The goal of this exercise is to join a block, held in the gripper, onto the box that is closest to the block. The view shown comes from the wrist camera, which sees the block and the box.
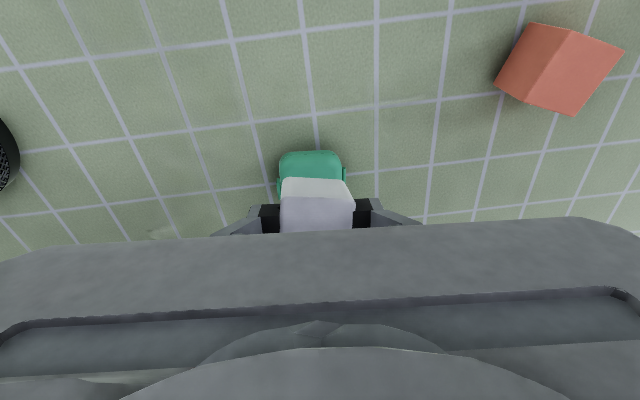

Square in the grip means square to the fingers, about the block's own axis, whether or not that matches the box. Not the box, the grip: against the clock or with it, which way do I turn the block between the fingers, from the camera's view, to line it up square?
against
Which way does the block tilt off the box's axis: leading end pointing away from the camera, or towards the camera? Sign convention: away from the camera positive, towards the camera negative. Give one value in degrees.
11
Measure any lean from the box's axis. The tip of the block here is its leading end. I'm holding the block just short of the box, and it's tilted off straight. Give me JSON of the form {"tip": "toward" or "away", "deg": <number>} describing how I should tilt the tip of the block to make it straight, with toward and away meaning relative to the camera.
{"tip": "toward", "deg": 11}
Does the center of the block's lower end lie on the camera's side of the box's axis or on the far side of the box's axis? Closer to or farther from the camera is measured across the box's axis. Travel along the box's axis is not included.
Camera's side
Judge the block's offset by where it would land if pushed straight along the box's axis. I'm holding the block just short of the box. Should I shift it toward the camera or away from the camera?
I should shift it away from the camera.
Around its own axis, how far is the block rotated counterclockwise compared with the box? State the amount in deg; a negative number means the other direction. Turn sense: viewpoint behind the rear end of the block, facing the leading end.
-7
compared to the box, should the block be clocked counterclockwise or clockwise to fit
counterclockwise
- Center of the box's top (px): (312, 194)
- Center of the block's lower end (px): (312, 204)
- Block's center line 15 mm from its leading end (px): (312, 218)
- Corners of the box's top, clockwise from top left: (281, 165), (339, 161), (339, 219), (289, 222)
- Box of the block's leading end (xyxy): [280, 174, 345, 232]
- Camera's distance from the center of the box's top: 21.0 cm
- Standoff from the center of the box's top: 32.3 mm
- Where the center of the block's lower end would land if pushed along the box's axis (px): (310, 173)
